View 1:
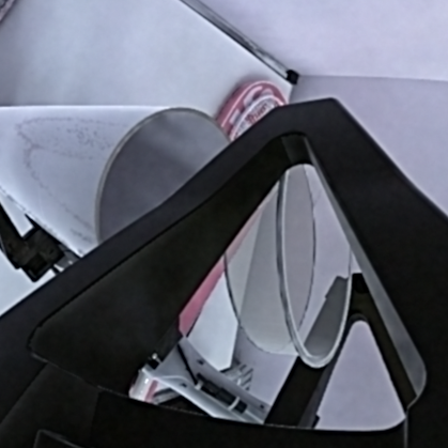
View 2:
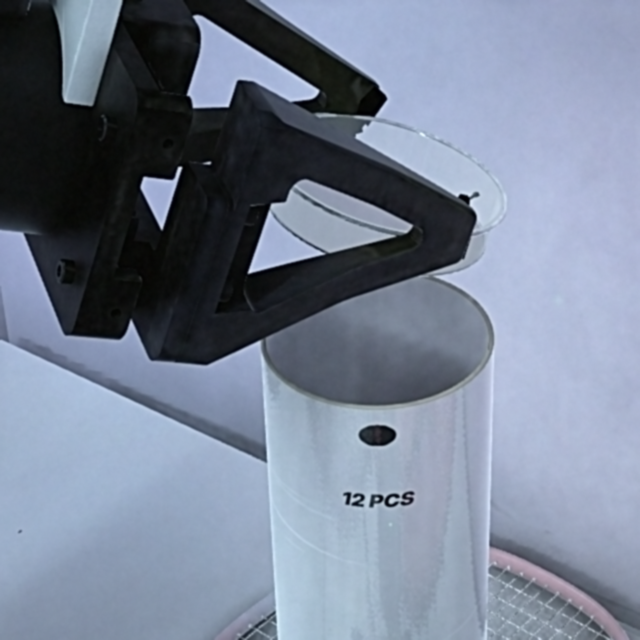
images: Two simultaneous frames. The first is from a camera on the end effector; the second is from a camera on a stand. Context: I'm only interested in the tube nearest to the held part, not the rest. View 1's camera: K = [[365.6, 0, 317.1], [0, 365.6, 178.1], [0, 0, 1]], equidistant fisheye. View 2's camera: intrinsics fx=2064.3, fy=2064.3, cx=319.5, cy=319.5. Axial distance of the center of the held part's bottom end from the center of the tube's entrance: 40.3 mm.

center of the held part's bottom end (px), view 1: (280, 237)
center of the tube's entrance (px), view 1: (180, 206)
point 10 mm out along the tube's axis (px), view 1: (201, 212)
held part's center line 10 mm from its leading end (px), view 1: (316, 237)
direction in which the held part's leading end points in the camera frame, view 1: [-0.96, 0.06, 0.27]
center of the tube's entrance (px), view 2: (377, 335)
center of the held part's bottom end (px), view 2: (374, 215)
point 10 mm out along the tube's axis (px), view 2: (376, 306)
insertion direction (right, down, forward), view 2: [0.03, 0.81, 0.59]
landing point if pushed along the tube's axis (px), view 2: (377, 337)
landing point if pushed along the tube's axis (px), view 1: (181, 208)

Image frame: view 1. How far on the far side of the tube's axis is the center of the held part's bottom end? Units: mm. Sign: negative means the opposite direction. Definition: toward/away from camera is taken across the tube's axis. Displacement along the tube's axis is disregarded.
0.6

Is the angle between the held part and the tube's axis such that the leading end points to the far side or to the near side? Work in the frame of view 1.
near side

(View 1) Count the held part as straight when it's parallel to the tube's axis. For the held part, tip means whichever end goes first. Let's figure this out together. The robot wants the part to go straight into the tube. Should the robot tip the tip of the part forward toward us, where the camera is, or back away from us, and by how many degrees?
Back away from us, 8 degrees.

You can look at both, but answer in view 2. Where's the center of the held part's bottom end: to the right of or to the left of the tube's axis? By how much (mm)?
0.0 mm

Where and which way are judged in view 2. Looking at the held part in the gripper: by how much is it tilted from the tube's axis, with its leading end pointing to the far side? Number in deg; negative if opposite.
-6

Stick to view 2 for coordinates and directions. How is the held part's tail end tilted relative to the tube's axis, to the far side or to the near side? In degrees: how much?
far side, 6°

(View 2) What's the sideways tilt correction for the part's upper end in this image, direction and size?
Left, 16°

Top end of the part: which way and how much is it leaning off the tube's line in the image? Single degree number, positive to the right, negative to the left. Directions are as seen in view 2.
16°

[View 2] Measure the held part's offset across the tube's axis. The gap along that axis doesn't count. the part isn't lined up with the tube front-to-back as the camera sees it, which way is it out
forward, toward the camera

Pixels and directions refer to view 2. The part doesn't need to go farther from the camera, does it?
Yes, it does.
